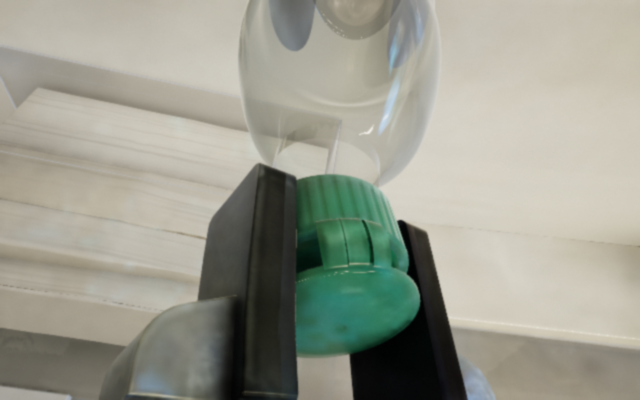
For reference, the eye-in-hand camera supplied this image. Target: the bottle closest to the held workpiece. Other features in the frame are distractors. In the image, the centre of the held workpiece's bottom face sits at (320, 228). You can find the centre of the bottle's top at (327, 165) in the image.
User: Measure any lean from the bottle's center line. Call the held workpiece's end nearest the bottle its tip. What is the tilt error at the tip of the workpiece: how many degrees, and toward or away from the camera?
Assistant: 6° away from the camera

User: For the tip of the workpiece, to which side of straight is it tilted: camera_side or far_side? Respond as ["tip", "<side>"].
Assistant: ["tip", "far_side"]

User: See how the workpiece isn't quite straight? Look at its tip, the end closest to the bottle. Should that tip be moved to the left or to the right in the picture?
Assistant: Right

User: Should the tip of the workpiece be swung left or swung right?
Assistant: It should be swung right.

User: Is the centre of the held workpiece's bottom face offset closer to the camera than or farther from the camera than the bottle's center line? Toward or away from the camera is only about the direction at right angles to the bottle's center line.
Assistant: Farther

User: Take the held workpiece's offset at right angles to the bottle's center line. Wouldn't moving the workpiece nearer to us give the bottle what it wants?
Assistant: Yes
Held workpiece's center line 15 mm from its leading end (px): (332, 292)
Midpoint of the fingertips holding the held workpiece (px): (319, 220)
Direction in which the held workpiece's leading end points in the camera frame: [-0.14, -0.70, 0.70]

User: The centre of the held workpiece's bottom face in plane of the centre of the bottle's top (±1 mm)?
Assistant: No
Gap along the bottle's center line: 15.4 mm
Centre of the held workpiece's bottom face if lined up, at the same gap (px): (319, 220)
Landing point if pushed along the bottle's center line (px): (328, 174)
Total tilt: 15°
